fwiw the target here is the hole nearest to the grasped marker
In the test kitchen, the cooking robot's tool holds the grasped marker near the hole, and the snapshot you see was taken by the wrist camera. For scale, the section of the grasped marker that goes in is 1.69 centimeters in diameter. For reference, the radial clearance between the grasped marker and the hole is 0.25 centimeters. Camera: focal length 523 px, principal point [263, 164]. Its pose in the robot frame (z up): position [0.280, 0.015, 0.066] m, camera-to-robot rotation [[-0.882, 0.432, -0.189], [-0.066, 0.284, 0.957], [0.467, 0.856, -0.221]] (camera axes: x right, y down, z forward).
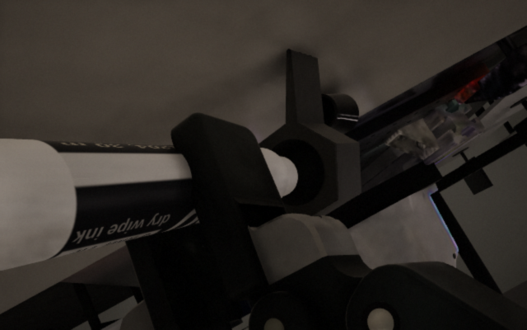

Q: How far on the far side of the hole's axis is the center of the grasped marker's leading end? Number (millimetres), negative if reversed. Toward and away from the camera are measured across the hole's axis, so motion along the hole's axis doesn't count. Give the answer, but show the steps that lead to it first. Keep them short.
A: Leading end at [279, 176], hole at [293, 172]
Gap along the axis ≈ 14.9 mm
Pushed straight in, it lands at [301, 173]
Its miss has a component of 7.5 px to the near side
Scale that way ≈ 2.75 px/mm
Offset = 7.5 / 2.75 = 2.7 mm
Answer: -2.7
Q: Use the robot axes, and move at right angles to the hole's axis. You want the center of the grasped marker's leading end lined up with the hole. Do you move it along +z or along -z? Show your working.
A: Move toward the bottom of the picture ≈ -0.6 mm, along [0.31, 0.25, 0.92]
Move to the far side ≈ 2.7 mm, along [0.72, 0.57, -0.40]
z: -0.6 × 0.92 + 2.7 × -0.4 = -1.6 mm
Answer: -z
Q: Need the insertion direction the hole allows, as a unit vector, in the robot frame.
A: [-0.62, 0.78, 0.00]
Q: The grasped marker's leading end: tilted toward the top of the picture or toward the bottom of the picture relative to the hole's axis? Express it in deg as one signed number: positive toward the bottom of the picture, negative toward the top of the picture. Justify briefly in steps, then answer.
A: Leading end at [279, 176]
50 mm back along its center line: [180, 186]
If it were straight, that would be at [170, 191]
The difference has a component of 4.1 px toward the top of the picture
At about 4.64 px/mm, that's 4.1 / 4.64 = 0.9 mm
Its tail end leans asin(0.9 / 50) = 1° that way, so its leading end points toward the bottom of the picture
Answer: 1
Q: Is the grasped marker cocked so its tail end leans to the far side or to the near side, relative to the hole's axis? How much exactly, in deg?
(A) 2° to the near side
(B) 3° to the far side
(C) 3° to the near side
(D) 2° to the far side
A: C
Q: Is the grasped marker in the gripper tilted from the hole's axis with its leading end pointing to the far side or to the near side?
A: far side
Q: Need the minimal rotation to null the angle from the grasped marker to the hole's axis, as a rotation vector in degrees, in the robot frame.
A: [0, 0, 4]
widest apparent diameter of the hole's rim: 67 px
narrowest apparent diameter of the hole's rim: 59 px
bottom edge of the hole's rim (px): [297, 205]
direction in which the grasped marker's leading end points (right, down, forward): [0.45, -0.02, 0.89]
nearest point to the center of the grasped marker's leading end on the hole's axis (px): [271, 175]
